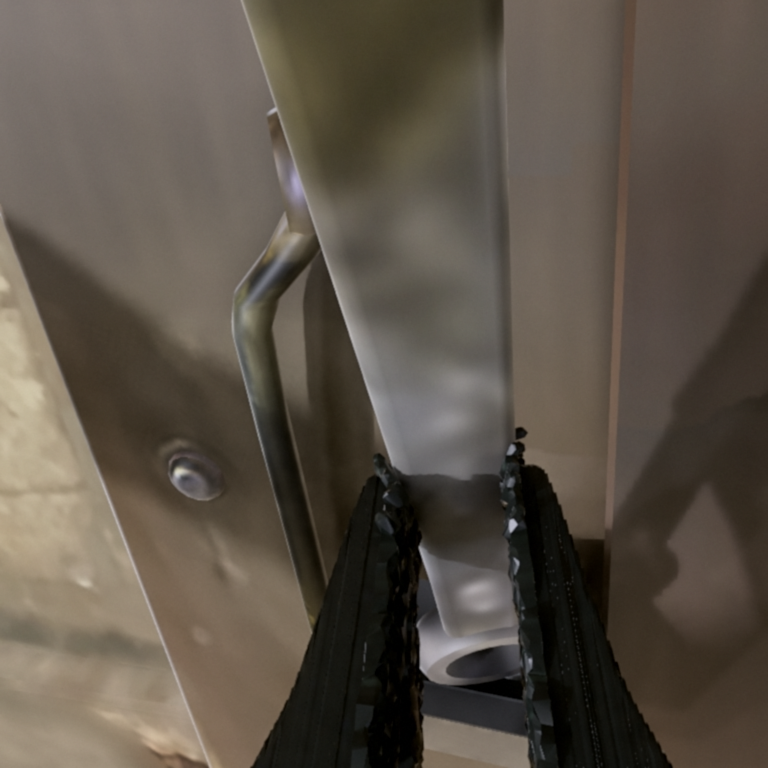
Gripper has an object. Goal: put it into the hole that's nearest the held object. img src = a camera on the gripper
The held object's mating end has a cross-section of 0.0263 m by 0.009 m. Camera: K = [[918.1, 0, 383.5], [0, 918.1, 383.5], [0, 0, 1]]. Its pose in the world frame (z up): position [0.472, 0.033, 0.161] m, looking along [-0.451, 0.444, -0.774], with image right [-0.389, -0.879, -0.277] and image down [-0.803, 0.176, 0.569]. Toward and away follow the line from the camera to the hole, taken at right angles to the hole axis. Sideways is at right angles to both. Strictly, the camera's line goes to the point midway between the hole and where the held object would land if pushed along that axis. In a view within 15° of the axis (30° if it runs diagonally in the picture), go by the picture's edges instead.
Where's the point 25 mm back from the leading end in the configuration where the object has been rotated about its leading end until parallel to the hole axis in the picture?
[473, 619]

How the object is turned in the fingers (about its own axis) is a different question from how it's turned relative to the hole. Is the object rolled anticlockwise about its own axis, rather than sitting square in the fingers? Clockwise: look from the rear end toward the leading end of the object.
yes

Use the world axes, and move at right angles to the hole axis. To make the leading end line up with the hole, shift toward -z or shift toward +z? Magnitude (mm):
1.0 mm +z

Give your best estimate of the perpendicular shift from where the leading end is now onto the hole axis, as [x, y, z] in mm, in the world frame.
[1.0, 4.6, 1.0]

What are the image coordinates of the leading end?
[489, 659]

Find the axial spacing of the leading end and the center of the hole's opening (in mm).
1.8

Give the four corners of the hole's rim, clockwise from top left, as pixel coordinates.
[407, 627], [538, 652], [530, 702], [396, 674]

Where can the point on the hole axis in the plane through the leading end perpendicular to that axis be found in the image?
[465, 661]

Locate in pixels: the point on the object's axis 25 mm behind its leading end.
[481, 616]

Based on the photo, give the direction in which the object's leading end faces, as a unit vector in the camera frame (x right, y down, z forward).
[0.15, 0.55, 0.82]

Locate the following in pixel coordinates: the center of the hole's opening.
[466, 663]

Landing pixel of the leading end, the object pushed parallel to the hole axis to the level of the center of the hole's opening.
[490, 661]

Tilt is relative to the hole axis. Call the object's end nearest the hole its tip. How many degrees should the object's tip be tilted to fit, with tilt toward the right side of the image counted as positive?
3°

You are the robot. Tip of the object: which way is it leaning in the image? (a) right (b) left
b

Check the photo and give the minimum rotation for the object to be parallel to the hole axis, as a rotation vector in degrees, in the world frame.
[-2, -1, 3]

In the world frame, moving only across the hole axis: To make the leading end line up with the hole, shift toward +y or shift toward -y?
+y

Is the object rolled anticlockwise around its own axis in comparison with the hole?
yes
